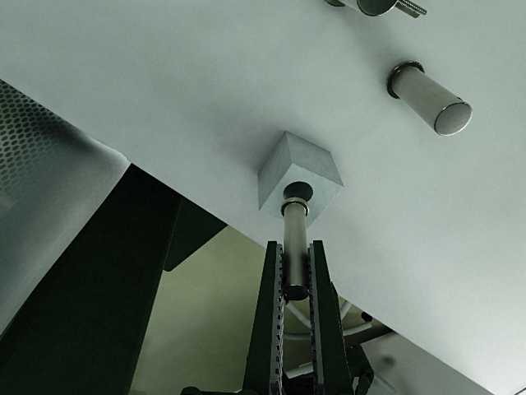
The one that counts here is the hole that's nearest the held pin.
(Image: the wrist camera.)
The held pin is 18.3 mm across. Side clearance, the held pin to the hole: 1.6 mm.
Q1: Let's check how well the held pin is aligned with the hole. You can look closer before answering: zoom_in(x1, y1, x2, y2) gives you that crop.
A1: zoom_in(210, 120, 380, 290)
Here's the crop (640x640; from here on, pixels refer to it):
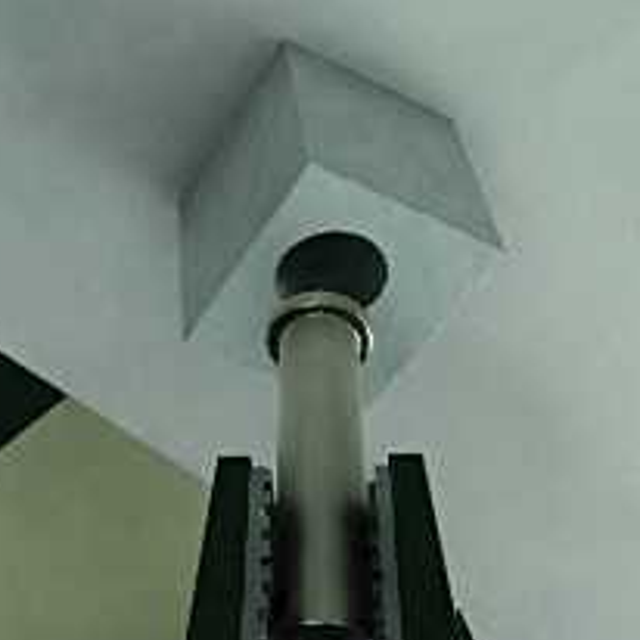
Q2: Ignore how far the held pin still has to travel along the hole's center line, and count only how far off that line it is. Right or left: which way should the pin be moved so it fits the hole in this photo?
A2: right
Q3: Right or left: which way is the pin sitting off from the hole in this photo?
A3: left
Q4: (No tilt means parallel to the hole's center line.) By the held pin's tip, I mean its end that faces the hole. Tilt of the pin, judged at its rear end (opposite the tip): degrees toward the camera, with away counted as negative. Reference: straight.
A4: 2°
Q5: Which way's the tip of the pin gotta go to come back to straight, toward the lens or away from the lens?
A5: Toward
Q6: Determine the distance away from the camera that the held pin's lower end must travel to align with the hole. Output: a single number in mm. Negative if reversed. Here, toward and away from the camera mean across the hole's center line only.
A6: +3
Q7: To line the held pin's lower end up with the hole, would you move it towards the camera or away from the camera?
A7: away
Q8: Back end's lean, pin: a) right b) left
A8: b
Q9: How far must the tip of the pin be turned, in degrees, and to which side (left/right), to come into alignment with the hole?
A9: 6 degrees, left
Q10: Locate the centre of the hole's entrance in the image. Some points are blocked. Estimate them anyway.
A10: [331, 277]
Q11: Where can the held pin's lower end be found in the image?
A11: [318, 330]
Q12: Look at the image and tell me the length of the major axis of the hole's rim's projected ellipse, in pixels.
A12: 116 px
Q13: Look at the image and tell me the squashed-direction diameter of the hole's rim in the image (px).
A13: 88 px
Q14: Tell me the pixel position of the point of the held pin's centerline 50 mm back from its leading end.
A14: [321, 565]
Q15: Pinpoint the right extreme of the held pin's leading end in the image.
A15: [371, 324]
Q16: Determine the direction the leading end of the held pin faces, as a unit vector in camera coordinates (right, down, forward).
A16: [0.07, -0.62, 0.78]
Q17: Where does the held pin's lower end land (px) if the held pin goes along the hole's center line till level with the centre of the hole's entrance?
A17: [307, 268]
